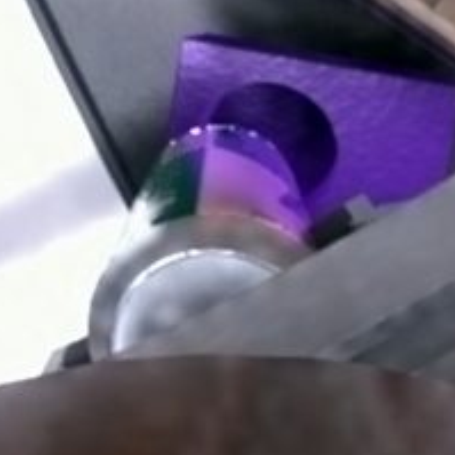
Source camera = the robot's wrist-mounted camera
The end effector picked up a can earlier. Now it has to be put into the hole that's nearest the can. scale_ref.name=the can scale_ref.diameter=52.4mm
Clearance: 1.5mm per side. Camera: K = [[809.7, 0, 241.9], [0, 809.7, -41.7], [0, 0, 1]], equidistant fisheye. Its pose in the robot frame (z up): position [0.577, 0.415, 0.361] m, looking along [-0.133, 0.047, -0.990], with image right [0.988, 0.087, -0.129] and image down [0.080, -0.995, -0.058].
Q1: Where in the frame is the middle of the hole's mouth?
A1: (264,154)

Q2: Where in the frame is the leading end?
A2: (220,196)

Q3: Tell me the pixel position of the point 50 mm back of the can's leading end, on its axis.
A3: (219,234)

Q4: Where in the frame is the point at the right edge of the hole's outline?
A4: (337,154)

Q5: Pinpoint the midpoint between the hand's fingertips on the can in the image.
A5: (222,302)

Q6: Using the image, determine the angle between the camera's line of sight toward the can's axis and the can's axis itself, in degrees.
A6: 13°

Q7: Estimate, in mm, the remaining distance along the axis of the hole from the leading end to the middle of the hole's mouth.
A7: Unclear from nearly end-on: about 14 to 46 mm. A look from the side would settle it.

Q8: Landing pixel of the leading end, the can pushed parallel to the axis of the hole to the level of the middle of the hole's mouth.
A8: (231,181)

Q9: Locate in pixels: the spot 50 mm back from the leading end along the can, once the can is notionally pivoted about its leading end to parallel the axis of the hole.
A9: (194,235)

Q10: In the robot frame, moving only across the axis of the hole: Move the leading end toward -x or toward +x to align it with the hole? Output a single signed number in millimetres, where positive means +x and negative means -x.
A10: +11.7

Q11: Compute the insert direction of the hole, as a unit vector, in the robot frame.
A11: [0.00, 0.00, -1.00]

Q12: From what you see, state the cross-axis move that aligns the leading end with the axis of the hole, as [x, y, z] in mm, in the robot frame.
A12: [11.7, 12.0, 0.0]

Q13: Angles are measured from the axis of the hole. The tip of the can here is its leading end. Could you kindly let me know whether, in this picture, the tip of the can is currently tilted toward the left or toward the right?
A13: The tip is tilted toward the left.

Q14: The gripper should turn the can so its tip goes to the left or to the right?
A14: So the tip goes to the right.

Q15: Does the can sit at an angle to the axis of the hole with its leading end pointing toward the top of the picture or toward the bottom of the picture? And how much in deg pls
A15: 0°

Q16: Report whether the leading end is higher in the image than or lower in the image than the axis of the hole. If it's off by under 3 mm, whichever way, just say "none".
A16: Lower

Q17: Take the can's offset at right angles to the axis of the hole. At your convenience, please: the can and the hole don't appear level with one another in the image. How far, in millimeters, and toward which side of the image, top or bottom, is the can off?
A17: Toward the bottom, 10.9 mm

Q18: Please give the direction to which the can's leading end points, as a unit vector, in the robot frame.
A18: [-0.14, -0.02, -0.99]

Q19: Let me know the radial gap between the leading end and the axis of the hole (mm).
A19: 16.7 mm
